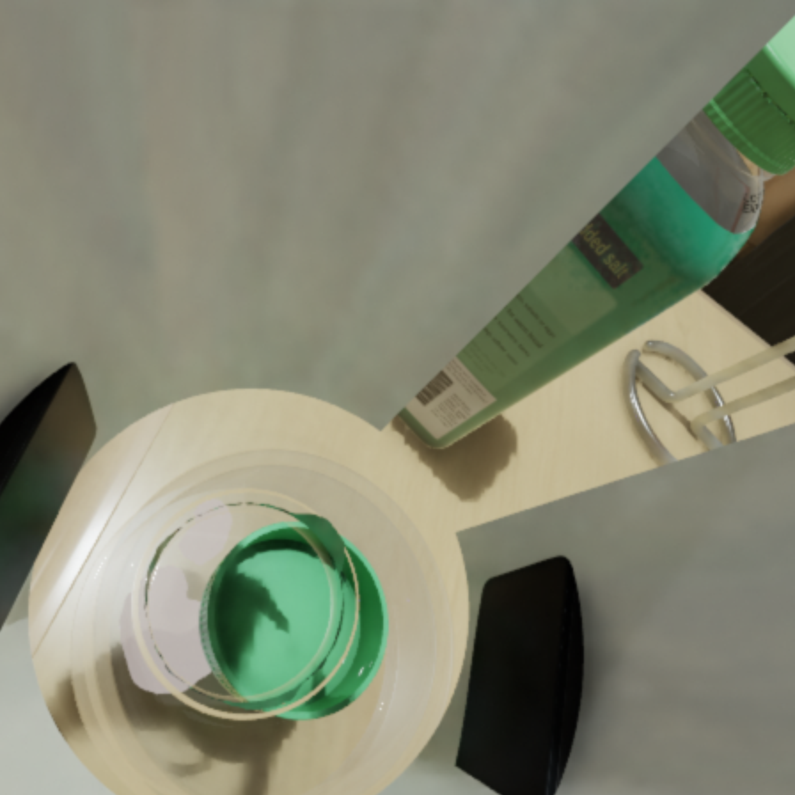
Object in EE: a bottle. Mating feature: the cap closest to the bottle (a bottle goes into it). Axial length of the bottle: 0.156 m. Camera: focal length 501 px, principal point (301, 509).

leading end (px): (243, 601)
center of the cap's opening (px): (303, 614)
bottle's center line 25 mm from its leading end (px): (252, 597)
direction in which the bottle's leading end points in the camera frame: [-0.20, 0.20, 0.96]
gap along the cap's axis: 7.5 mm
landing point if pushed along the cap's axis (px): (235, 604)
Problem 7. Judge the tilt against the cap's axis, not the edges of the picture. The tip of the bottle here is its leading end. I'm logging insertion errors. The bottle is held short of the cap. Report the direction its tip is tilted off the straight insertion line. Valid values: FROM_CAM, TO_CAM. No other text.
FROM_CAM
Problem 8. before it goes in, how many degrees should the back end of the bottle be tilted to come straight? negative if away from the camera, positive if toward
-12.8°
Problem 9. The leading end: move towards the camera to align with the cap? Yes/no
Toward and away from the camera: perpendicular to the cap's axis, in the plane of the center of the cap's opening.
no
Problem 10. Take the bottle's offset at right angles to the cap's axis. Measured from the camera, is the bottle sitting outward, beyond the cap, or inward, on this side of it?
Inward
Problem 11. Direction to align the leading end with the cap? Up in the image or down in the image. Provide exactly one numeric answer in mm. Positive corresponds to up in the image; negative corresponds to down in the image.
-9.6
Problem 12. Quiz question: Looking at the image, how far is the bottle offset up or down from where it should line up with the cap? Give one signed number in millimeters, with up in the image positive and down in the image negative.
+9.6 mm
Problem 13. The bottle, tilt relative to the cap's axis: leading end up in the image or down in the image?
up
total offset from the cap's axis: 21.7 mm
